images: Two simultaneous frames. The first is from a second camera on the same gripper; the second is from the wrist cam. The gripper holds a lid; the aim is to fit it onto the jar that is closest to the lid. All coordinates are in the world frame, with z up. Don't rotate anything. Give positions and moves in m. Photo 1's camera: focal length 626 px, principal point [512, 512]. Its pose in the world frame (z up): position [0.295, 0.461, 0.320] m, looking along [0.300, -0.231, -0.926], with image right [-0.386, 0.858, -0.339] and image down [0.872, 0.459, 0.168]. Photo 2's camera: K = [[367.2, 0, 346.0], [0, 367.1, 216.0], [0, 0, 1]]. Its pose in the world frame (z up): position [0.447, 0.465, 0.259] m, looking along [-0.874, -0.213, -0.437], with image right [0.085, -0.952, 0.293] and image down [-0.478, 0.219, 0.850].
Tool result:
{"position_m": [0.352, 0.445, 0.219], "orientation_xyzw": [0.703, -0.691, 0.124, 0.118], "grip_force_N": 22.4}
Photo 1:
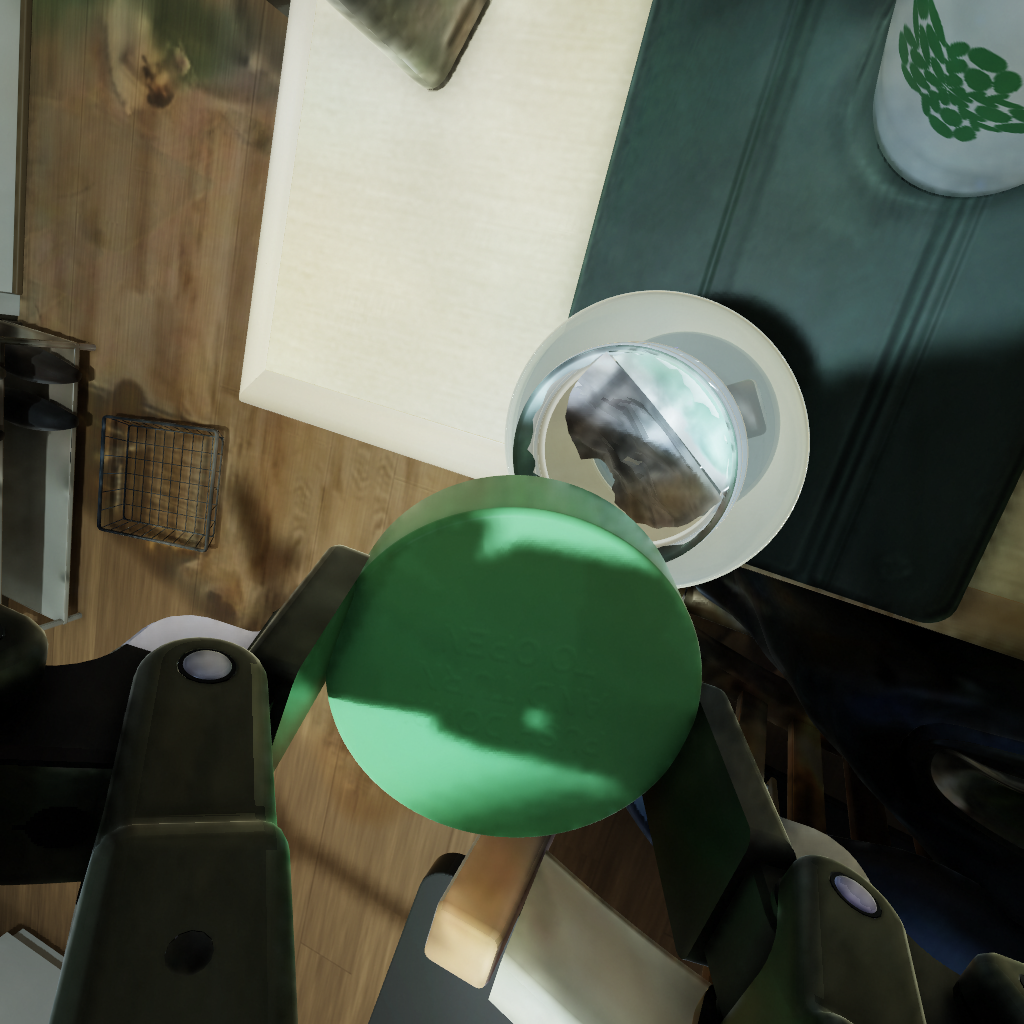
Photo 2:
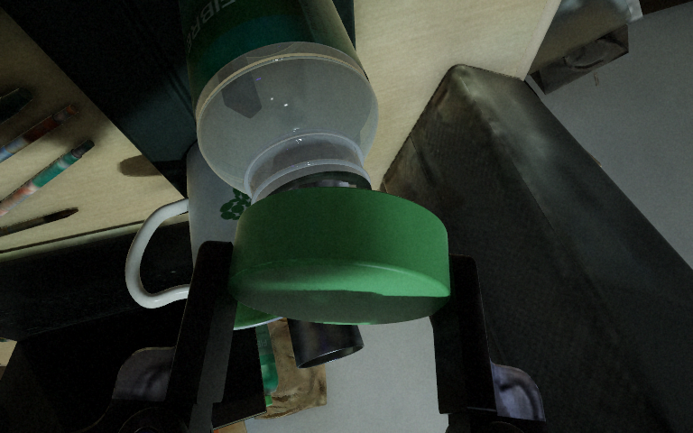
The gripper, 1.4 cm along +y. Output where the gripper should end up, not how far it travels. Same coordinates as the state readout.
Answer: [0.352, 0.459, 0.219]
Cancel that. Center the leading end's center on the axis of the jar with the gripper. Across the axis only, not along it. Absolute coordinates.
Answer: [0.320, 0.445, 0.219]
